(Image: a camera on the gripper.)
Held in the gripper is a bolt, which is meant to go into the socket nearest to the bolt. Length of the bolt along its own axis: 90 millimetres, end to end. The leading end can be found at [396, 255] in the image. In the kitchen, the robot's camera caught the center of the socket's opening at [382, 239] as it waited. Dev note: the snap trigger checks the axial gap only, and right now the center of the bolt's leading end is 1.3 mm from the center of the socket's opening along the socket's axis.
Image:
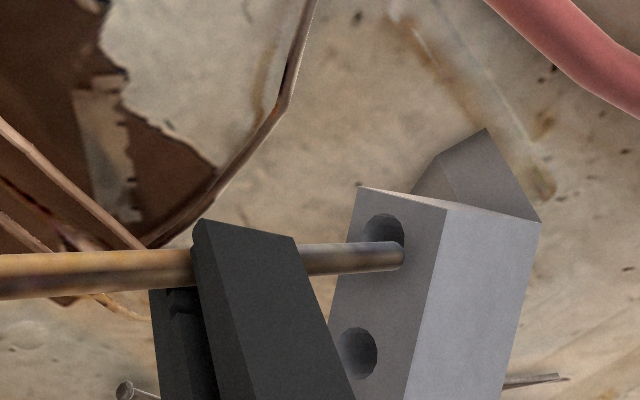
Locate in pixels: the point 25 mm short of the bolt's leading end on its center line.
[305, 260]
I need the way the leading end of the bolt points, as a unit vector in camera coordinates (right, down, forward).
[0.70, 0.02, 0.72]
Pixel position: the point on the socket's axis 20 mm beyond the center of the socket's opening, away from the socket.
[317, 234]
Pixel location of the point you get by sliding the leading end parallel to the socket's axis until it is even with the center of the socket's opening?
[400, 255]
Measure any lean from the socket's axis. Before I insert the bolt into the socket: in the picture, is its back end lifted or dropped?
Dropped
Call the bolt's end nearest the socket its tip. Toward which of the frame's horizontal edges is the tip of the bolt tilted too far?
Toward the top edge
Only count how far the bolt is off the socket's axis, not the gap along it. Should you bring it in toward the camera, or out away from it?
Out away from it
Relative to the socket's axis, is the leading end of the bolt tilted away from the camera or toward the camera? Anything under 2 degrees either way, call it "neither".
Toward
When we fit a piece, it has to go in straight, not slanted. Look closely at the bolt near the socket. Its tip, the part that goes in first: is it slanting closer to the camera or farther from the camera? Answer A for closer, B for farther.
A
